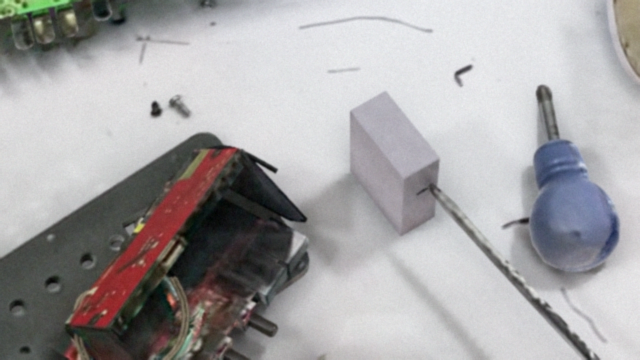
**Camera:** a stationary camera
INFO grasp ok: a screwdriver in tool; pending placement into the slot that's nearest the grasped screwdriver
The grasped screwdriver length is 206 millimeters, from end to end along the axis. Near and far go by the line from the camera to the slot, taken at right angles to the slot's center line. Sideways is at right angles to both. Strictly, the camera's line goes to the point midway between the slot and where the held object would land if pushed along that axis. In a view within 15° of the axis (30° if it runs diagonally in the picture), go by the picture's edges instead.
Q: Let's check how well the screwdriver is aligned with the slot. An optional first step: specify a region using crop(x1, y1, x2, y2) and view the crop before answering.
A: crop(380, 150, 480, 250)
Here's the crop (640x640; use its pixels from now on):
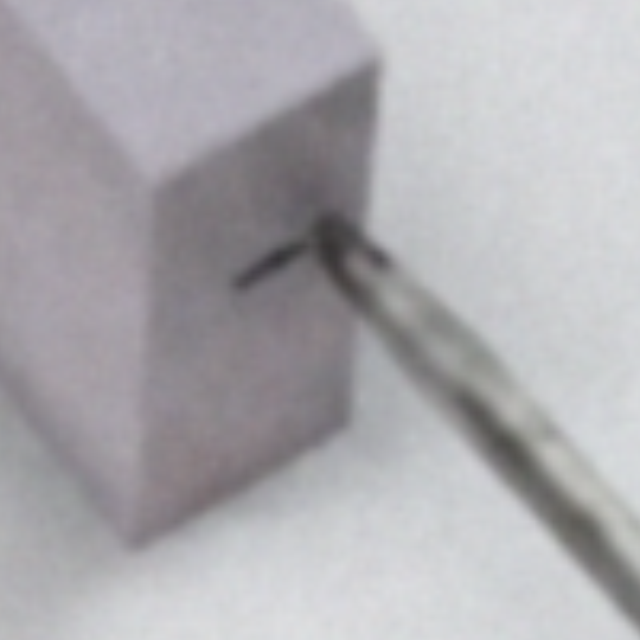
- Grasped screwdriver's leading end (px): (318,223)
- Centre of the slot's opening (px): (272,262)
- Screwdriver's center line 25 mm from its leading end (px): (565,491)
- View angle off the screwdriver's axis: 68°
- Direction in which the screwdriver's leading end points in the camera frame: [-0.60, -0.68, 0.41]

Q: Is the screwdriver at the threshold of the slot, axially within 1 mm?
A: Yes
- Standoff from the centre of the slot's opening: 0 mm
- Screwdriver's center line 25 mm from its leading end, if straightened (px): (543,505)
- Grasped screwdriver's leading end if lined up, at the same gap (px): (276,267)
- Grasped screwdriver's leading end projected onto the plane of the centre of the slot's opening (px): (314,218)

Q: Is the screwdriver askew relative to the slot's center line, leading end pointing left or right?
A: Left

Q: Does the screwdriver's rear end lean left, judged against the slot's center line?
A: No
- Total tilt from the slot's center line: 4°
